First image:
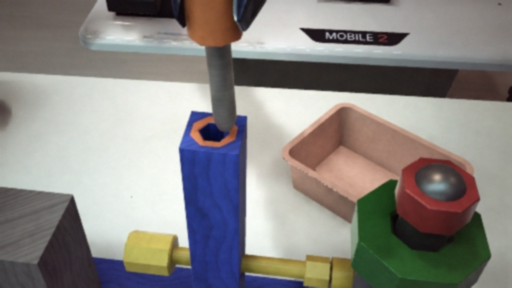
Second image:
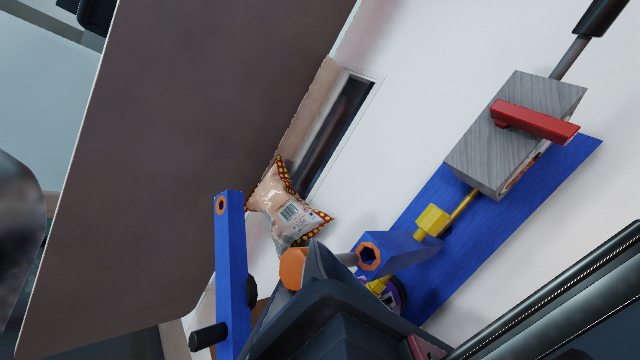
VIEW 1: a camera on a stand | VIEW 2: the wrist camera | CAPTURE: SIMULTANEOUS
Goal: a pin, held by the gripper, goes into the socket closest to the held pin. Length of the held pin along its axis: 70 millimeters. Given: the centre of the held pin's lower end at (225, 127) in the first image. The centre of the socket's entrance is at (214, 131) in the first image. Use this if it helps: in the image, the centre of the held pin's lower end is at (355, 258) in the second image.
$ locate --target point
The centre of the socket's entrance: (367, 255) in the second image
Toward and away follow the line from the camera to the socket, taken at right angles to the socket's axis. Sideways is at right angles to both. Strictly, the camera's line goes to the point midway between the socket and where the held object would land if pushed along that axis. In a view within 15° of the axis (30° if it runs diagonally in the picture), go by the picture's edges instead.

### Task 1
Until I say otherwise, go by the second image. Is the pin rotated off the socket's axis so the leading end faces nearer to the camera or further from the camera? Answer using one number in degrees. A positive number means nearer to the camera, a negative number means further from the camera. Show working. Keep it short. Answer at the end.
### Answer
Leading end at (355, 258)
50 mm back along its center line: (316, 265)
If it were straight, that would be at (311, 267)
The difference has a component of 4.6 px nearer to the camera
At about 1.34 px/mm, that's 4.6 / 1.34 = 3.4 mm
Its tail end leans asin(3.4 / 50) = 4° that way, so its leading end points further from the camera
Answer: -4
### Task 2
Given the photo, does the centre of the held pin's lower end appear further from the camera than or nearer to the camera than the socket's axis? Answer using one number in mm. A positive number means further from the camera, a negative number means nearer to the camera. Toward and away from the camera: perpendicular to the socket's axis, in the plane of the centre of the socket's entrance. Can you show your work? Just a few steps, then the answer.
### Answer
The second image: leading end at (355, 258), socket at (367, 255)
The first image: leading end at (225, 127), socket at (214, 131)
Let g be the gap along the axis, d the offset away from the second image's camera, and s the offset downward in the second image
s ≈ 0.4 mm
In the second image it looks 9.0 mm out along the axis: 0.47 g + 0.88 d = 9.0
In the first image it looks 1.4 mm out along the axis: 0.76 g - 0.47 d + 0.45 s = 1.4
Solving: g = 6.0 mm, d = 7.0 mm
Answer: 7.0
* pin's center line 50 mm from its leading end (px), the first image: (215, 20)
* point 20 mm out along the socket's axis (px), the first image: (212, 94)
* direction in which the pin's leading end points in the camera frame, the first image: [0.04, 0.77, 0.64]
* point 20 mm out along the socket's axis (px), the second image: (353, 258)
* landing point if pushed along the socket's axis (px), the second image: (359, 258)
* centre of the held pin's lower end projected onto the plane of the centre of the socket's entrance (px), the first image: (226, 137)
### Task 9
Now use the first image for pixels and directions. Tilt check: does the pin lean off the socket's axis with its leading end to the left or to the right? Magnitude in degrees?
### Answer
right, 3°
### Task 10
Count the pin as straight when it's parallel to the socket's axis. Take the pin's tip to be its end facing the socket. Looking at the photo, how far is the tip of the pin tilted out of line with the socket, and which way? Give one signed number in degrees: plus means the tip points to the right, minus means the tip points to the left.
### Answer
3°
